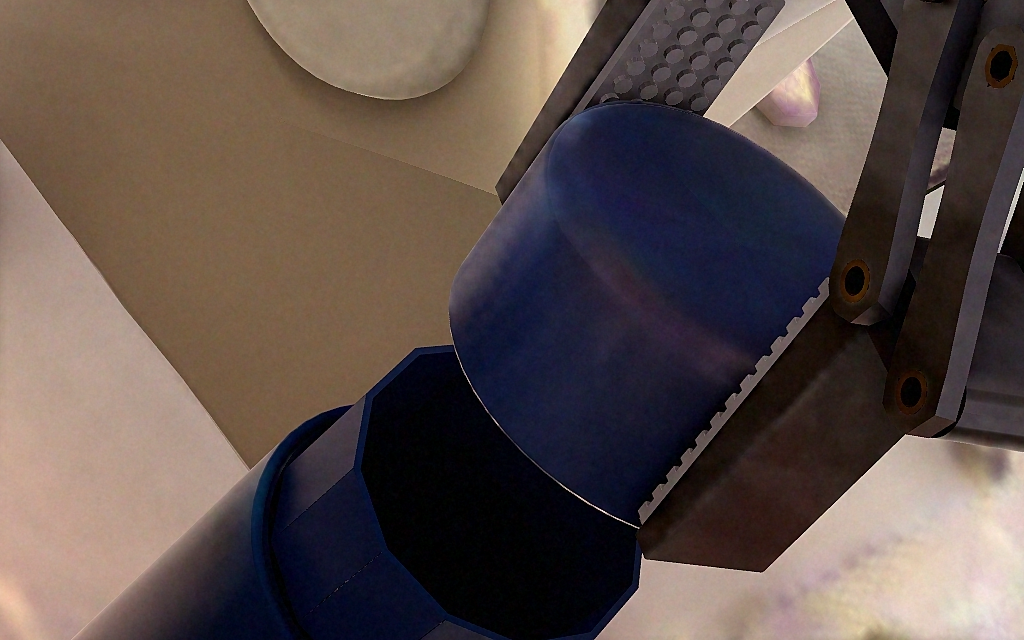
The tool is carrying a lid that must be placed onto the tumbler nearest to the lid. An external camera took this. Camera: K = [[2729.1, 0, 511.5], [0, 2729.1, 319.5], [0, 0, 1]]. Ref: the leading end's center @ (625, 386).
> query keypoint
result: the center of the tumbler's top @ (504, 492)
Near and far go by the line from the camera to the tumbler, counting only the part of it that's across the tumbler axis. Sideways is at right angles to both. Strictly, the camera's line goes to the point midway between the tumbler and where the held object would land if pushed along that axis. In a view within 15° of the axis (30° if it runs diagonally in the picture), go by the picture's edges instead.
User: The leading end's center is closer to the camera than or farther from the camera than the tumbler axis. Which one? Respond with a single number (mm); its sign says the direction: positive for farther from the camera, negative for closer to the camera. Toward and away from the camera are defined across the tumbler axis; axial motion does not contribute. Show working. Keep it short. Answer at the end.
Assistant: Leading end at (625, 386), tumbler at (504, 492)
Gap along the axis ≈ 43.1 mm
Pushed straight on, it lands at (489, 497)
Its miss has a component of 14.7 px closer to the camera
Scale that way ≈ 4.33 px/mm
Offset = 14.7 / 4.33 = 3.4 mm
Answer: -3.4
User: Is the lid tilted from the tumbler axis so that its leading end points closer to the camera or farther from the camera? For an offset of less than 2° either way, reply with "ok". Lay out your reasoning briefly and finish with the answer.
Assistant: If it were straight, the lid would be seen about 45° from end-on
It's seen about 57° from end-on
Its back end leans 57 - 45 = 12° farther from the camera, so its leading end points closer to the camera
Answer: Closer
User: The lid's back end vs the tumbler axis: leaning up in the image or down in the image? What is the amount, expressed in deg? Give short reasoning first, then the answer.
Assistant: Leading end at (625, 386)
30 mm back along its center line: (724, 259)
If it were straight, that would be at (731, 299)
The difference has a component of 36.2 px up in the image
At about 6.46 px/mm, that's 36.2 / 6.46 = 5.6 mm
Its back end leans asin(5.6 / 30) = 11° that way, so its leading end points down in the image
Answer: 11° up
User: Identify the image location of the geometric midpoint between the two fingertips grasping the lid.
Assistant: (612, 386)
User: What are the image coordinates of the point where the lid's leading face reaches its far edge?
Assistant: (714, 323)
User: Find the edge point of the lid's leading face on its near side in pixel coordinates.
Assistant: (524, 458)
